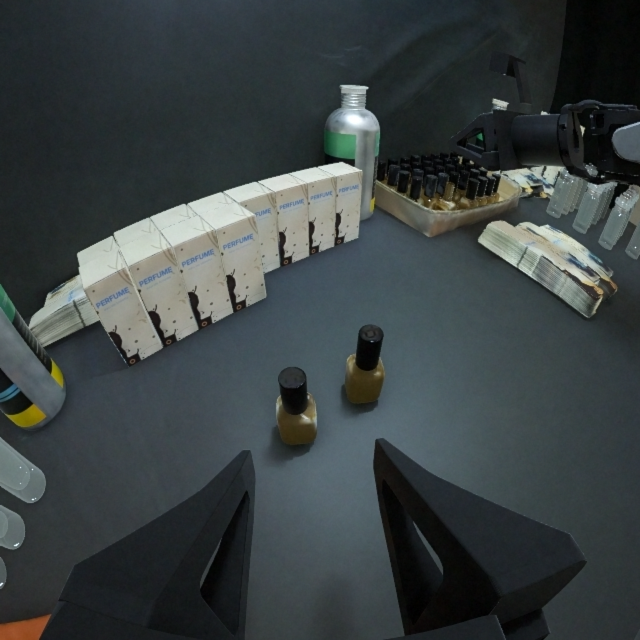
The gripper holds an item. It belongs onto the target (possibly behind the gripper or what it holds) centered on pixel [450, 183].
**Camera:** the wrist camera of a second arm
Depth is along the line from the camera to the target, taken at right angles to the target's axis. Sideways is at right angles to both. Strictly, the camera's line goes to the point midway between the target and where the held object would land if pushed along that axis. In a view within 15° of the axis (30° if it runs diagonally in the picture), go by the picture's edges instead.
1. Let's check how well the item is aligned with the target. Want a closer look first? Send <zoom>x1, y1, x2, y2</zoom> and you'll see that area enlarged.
<zoom>400, 110, 500, 210</zoom>
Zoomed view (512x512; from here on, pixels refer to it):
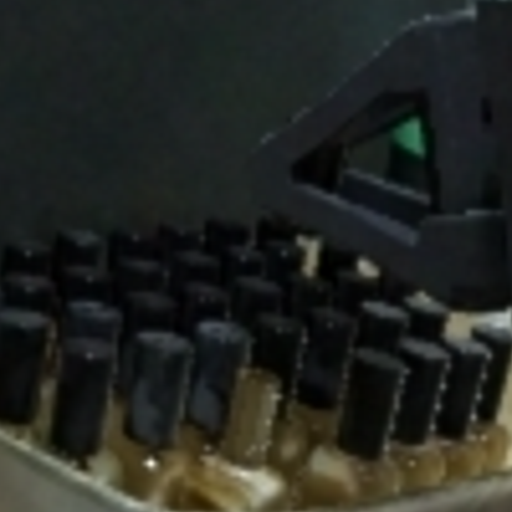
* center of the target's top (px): (259, 377)
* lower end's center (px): (299, 230)
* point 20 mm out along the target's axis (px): (272, 308)
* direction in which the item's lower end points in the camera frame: [0.00, 0.69, 0.72]
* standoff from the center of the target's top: 44 mm
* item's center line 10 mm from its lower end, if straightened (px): (305, 194)
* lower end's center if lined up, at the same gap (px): (287, 224)
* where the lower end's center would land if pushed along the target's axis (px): (270, 383)

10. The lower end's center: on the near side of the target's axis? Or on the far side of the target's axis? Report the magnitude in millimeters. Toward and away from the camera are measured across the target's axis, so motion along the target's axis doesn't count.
Unclear from this view: somewhere between 6 mm to the near side and 13 mm to the far side. I'd look again from closer, or from another side.

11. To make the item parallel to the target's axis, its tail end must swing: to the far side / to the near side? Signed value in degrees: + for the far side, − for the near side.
+1
